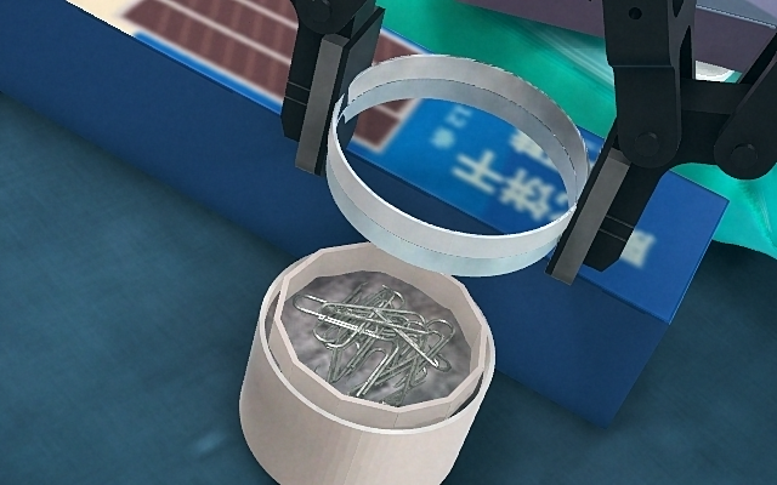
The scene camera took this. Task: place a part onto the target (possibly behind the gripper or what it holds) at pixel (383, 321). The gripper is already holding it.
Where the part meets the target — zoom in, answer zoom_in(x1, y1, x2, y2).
zoom_in(260, 0, 700, 440)
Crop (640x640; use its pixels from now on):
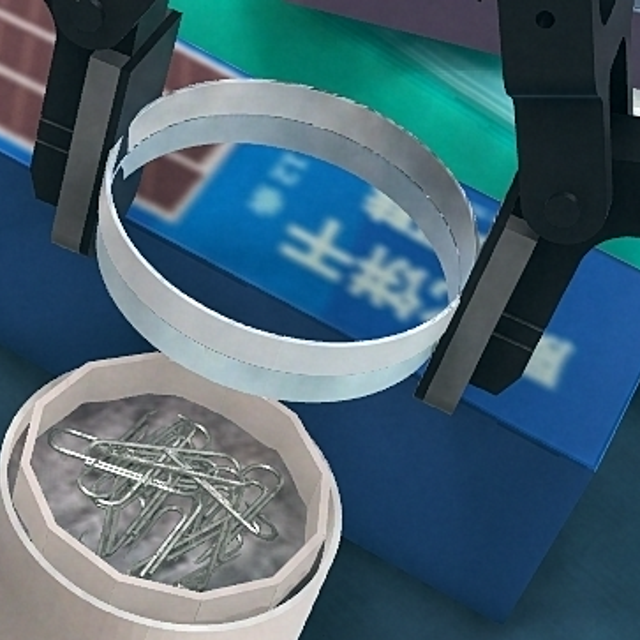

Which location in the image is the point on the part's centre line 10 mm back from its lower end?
(289,218)

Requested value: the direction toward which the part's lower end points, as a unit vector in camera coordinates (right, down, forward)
[-0.20, 0.66, 0.72]

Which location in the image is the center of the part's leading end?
(274,264)

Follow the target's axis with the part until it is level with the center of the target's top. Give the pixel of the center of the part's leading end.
(234,378)

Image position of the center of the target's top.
(179,468)

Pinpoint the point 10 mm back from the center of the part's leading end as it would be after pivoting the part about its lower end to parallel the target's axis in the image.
(291,217)

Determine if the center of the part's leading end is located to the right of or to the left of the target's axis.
right

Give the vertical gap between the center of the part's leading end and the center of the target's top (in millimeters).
27

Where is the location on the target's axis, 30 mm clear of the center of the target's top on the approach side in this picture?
(223,338)

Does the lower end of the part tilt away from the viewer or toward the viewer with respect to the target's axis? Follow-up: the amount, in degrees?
1.9° away

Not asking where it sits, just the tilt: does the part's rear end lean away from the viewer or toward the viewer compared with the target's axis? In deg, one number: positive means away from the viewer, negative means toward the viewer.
-1.9

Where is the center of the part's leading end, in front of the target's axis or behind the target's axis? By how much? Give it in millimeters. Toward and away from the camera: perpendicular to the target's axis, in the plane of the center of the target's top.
23 mm behind
